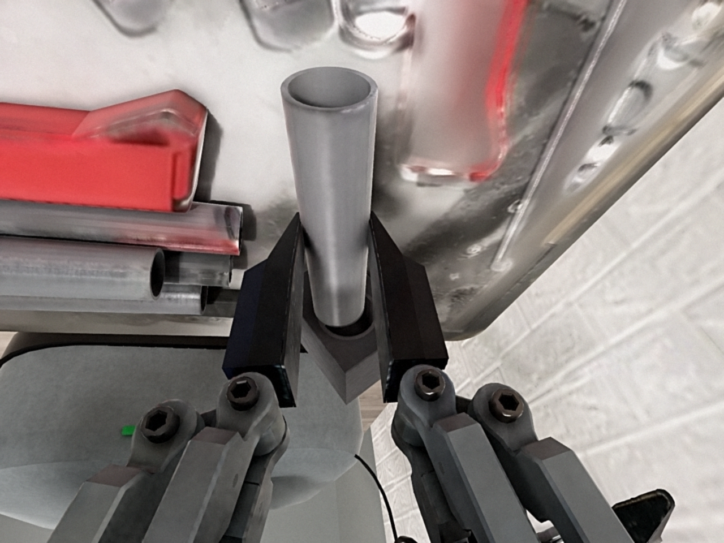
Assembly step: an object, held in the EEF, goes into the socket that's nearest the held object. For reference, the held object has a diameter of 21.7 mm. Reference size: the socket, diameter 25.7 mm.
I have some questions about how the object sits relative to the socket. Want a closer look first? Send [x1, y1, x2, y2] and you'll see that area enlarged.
[170, 140, 430, 400]
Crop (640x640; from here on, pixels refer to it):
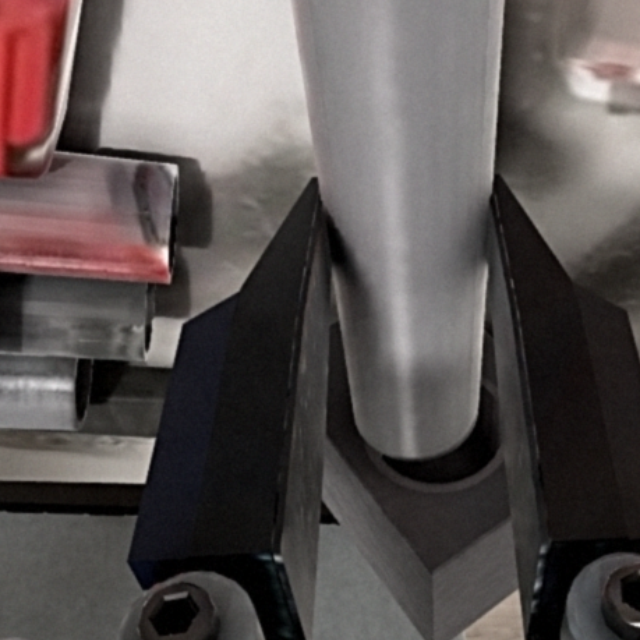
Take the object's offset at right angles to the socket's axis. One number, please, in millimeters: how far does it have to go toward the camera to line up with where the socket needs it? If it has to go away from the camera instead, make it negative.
-5.9 mm
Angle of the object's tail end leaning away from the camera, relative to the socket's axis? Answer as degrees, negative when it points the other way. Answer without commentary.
-1
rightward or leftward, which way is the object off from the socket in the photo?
leftward
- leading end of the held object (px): (416, 406)
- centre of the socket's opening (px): (437, 424)
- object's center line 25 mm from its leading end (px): (412, 318)
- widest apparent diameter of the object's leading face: 125 px
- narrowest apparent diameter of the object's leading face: 105 px
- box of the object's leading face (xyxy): [353, 355, 478, 461]
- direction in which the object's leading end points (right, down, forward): [-0.03, 0.61, 0.79]
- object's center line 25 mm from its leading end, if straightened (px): (412, 315)
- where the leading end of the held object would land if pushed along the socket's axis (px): (418, 451)
